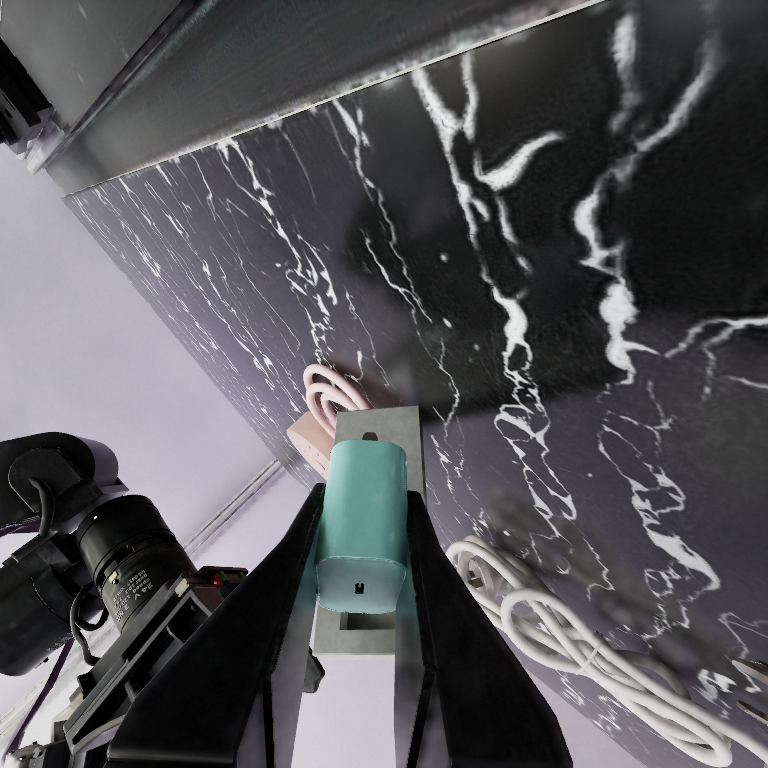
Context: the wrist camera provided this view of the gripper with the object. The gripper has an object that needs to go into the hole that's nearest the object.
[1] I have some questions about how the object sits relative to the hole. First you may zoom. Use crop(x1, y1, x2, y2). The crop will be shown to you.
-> crop(230, 410, 460, 640)
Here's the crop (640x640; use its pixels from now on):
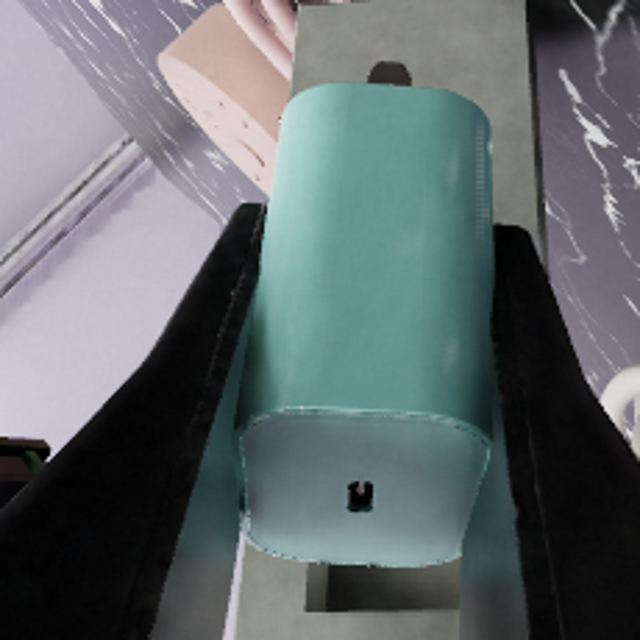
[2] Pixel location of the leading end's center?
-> x=366, y=399
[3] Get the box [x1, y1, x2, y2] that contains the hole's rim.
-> [304, 316, 495, 612]
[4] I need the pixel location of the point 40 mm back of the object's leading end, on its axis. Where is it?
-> x=379, y=239
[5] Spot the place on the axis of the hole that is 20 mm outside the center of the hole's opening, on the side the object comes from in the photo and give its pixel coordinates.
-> x=378, y=418
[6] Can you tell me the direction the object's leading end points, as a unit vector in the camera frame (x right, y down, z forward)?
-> [-0.08, 0.74, 0.67]
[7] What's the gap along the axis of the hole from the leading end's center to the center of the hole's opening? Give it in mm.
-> 28.9 mm
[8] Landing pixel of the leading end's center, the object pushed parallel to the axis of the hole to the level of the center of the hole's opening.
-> x=402, y=454
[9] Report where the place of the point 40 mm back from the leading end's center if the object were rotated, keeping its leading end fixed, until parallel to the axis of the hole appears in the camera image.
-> x=294, y=289
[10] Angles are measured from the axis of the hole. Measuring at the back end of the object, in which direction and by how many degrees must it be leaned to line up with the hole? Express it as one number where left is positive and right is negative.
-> +13.1°
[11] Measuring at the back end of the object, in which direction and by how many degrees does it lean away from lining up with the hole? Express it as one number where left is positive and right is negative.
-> -13.1°
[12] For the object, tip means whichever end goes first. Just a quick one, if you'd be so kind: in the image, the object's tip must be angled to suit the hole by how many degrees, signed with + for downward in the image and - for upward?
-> -8.5°
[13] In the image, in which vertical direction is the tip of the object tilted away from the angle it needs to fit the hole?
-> Down
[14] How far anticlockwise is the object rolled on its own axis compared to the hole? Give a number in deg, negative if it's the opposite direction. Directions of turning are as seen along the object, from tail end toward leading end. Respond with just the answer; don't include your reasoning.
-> -0.7
